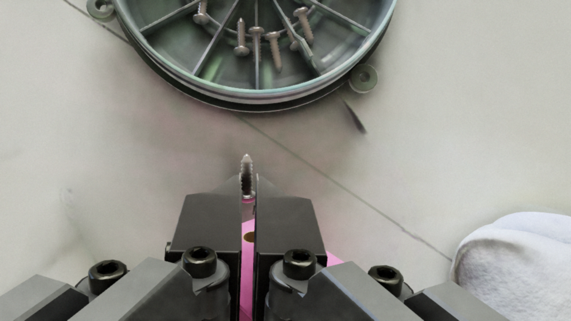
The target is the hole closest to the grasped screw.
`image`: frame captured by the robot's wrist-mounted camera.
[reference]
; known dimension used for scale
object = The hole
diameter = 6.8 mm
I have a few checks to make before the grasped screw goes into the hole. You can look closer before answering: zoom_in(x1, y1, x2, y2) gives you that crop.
zoom_in(170, 120, 350, 300)
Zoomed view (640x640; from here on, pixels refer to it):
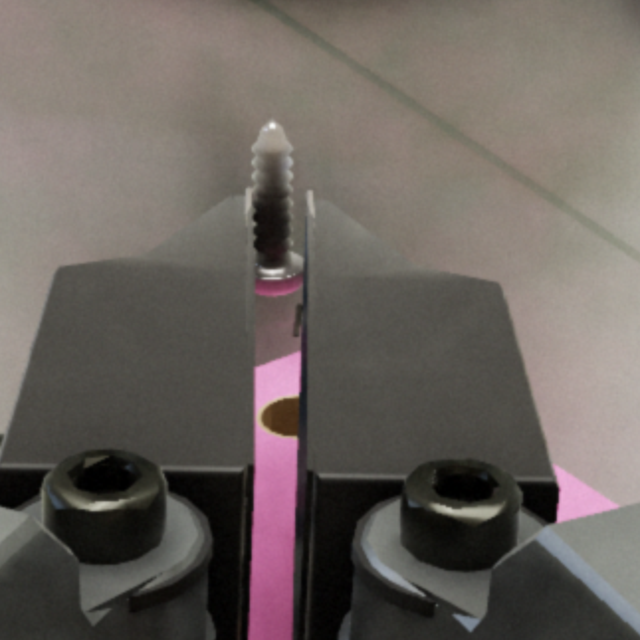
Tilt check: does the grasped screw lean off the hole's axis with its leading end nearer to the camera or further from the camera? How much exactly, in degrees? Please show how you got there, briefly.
Leading end at (273, 286)
10 mm back along its center line: (272, 179)
If it were straight, that would be at (271, 180)
The difference has a component of 0.3 px further from the camera
At about 4.79 px/mm, that's 0.3 / 4.79 = 0.1 mm
Its back end leans asin(0.1 / 10) = 1° that way, so its leading end points nearer to the camera
Final answer: Nearer, 1°
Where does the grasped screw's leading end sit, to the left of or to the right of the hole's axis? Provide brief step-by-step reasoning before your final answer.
Leading end at (273, 286), hole at (297, 416)
Gap along the axis ≈ 15.7 mm
Pushed straight in, it lands at (276, 441)
Its miss has a component of 22.3 px to the left
Scale that way ≈ 11.0 px/mm
Offset = 22.3 / 11.0 = 2.0 mm
Final answer: Left
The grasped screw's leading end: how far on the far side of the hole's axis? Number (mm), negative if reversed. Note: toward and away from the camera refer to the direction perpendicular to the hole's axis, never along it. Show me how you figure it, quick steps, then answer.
Leading end at (273, 286), hole at (297, 416)
Gap along the axis ≈ 15.7 mm
Pushed straight in, it lands at (276, 441)
Its miss has a component of 24.1 px nearer to the camera
Scale that way ≈ 5.94 px/mm
Offset = 24.1 / 5.94 = 4.1 mm
Final answer: -4.1
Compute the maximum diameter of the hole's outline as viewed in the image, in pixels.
73 px
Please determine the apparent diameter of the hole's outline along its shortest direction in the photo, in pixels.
39 px
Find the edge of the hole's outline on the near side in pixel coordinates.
(298, 436)
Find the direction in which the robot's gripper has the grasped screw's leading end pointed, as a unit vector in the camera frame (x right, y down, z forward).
[-0.03, 0.93, 0.38]
